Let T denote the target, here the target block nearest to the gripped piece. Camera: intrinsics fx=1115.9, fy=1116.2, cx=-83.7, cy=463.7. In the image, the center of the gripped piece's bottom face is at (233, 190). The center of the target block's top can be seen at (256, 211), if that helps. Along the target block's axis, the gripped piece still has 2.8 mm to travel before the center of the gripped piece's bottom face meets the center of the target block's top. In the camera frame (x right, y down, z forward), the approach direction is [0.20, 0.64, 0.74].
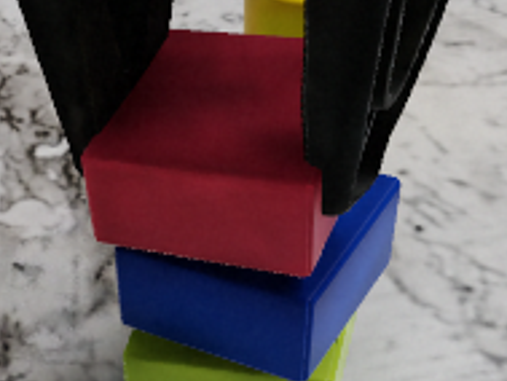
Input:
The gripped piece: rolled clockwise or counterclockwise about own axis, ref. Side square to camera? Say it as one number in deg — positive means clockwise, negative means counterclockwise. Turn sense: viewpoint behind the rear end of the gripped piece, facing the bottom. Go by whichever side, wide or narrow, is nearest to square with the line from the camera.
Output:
21
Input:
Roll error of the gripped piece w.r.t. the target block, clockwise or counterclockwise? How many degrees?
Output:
8° counterclockwise
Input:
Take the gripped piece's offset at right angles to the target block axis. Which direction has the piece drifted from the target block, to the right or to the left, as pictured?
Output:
It has drifted to the left.
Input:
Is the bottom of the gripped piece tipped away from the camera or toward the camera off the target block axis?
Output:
Away
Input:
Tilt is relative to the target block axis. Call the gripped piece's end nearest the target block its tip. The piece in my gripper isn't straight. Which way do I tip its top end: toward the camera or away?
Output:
Away from the camera.
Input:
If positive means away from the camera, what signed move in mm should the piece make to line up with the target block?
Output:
-1 mm
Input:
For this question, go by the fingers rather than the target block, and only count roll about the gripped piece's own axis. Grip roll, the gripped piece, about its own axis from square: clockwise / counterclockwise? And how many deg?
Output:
1° counterclockwise
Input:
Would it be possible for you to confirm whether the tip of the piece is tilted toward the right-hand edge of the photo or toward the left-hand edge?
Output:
It is tilted toward the right-hand edge.
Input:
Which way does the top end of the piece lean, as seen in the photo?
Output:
Left
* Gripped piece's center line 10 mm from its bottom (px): (231, 132)
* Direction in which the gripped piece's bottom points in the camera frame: [0.25, 0.60, 0.76]
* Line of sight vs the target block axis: 52°
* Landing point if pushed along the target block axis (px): (233, 207)
